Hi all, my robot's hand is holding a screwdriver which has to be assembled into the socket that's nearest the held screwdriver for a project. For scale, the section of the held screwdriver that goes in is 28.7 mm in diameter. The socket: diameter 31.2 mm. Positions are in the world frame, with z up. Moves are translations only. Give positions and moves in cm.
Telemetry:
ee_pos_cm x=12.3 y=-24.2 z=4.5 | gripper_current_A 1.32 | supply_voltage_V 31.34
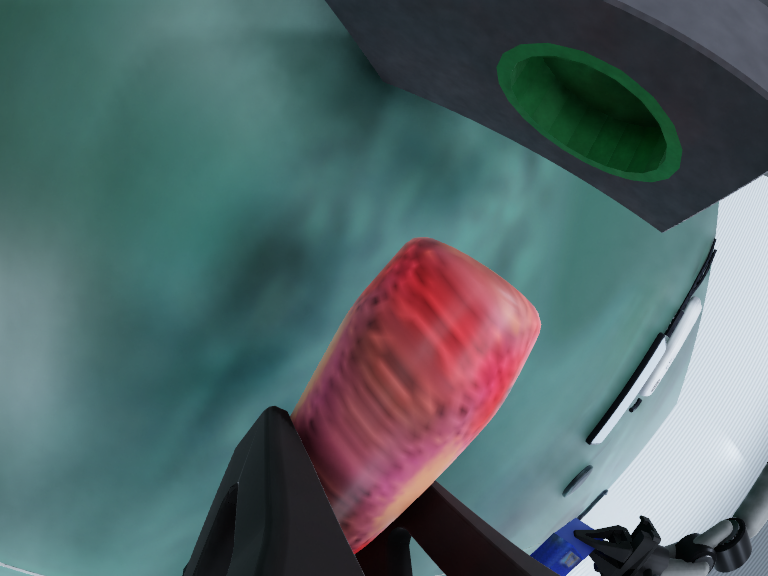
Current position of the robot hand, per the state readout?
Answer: x=12.3 y=-24.2 z=4.5

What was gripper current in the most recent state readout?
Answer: 1.32 A
